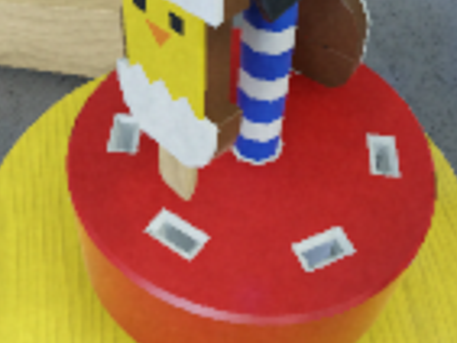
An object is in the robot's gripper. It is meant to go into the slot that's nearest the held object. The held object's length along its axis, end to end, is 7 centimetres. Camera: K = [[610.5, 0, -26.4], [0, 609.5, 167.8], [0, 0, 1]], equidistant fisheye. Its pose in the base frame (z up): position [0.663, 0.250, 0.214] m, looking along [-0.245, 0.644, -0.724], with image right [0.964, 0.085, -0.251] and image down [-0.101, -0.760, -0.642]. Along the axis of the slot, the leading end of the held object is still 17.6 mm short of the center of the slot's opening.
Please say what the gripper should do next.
Turn the object 12 deg counterclockwise, as seen from its top. Then slide it straight in.
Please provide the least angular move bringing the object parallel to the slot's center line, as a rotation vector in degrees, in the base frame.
[2, -1, 0]
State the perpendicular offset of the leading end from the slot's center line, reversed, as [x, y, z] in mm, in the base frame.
[0.1, 0.3, 0.0]
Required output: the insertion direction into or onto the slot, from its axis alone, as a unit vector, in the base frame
[0.00, 0.00, -1.00]
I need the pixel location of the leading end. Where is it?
(177, 189)
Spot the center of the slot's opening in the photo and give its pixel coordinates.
(176, 233)
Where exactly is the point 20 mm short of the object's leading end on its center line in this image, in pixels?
(177, 122)
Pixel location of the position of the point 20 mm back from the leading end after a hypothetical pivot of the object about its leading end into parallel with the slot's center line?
(176, 124)
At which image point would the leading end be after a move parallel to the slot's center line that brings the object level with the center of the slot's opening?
(176, 235)
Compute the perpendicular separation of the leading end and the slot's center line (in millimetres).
0.4
